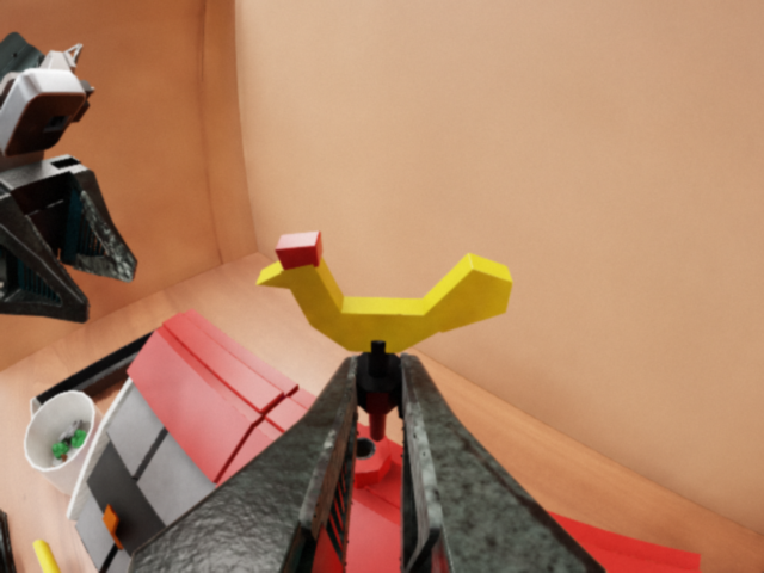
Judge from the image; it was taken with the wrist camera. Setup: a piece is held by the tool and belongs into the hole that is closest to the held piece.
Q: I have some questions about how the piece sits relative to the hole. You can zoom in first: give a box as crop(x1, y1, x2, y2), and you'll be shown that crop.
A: crop(340, 380, 460, 500)
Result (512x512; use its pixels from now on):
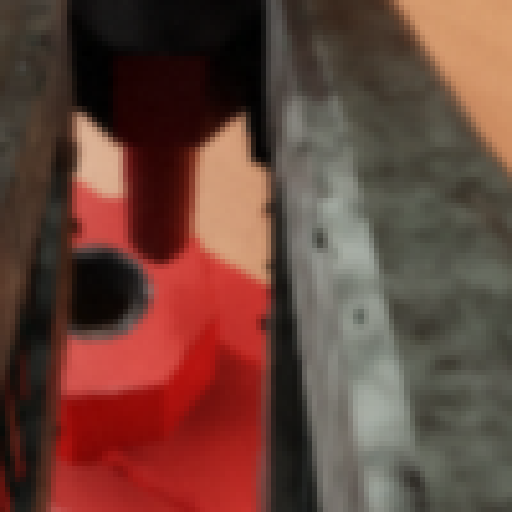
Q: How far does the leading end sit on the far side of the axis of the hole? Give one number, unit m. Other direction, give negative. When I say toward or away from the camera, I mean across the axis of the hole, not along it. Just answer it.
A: 0.002
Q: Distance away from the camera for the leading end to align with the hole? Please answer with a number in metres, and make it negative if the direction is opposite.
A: -0.002
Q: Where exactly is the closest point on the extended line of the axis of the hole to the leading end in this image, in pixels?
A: (93, 273)
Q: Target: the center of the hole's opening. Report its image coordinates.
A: (94, 292)
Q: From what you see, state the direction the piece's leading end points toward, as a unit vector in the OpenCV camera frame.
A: [-0.02, 0.72, 0.69]
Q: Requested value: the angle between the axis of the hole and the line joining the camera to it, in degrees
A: 30
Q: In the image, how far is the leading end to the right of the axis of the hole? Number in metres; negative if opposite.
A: 0.006
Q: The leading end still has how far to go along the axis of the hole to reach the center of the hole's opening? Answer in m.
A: 0.004 m
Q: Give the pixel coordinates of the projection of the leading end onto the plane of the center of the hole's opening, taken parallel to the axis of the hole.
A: (158, 273)
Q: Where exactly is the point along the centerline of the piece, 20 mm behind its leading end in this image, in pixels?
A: (160, 171)
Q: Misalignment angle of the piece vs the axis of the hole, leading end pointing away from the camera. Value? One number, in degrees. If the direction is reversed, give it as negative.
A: 11
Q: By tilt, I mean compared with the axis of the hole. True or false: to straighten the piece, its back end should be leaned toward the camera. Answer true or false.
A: false
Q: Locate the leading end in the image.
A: (158, 254)
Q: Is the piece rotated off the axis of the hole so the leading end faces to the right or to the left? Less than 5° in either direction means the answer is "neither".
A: neither
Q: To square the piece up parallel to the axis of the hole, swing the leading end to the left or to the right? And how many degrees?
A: 0°
